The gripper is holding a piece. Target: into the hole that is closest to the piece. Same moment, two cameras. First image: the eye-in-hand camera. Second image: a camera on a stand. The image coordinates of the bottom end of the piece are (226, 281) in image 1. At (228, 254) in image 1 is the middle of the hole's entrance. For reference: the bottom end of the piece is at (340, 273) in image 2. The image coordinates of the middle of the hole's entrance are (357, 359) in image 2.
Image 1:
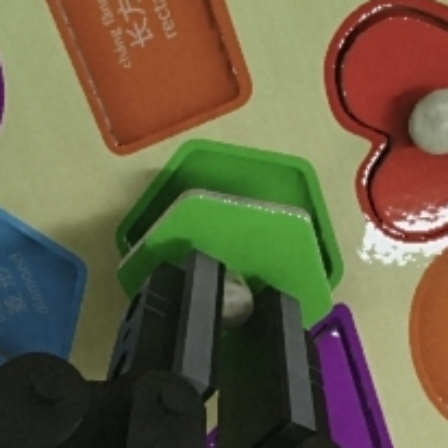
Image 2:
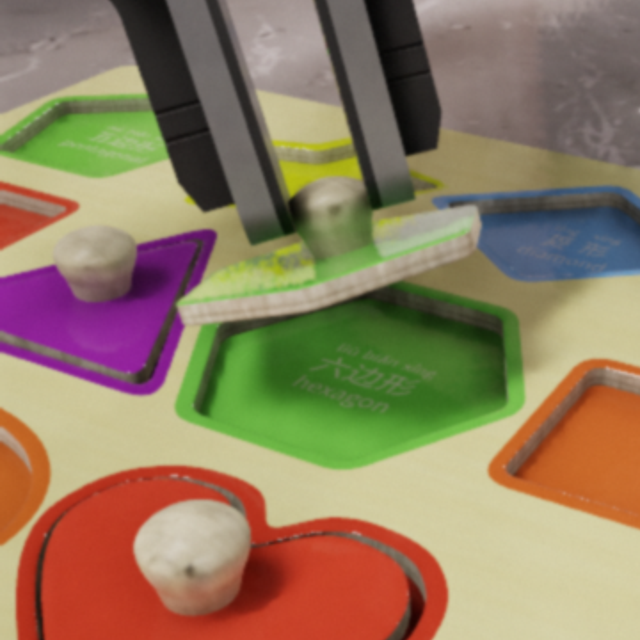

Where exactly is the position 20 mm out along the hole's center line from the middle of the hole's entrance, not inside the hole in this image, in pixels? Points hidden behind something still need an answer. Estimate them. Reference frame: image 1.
(228, 272)

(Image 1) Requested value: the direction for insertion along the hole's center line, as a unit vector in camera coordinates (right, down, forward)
[0.08, -0.33, 0.94]

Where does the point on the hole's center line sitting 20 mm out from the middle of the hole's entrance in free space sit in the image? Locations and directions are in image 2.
(349, 246)

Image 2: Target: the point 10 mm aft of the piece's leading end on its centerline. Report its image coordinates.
(321, 210)

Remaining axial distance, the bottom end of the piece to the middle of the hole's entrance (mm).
14 mm

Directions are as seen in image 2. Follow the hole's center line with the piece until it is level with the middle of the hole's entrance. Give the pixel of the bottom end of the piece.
(346, 349)

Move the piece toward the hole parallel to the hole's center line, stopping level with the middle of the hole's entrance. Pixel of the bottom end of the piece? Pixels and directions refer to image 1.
(226, 268)

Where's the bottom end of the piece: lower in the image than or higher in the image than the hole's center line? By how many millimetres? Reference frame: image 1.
4 mm lower

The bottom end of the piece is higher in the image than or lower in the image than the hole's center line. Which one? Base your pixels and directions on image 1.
Lower

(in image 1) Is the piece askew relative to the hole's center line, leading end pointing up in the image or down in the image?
Up

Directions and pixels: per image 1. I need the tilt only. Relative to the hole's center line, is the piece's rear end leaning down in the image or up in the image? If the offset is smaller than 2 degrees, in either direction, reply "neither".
Down
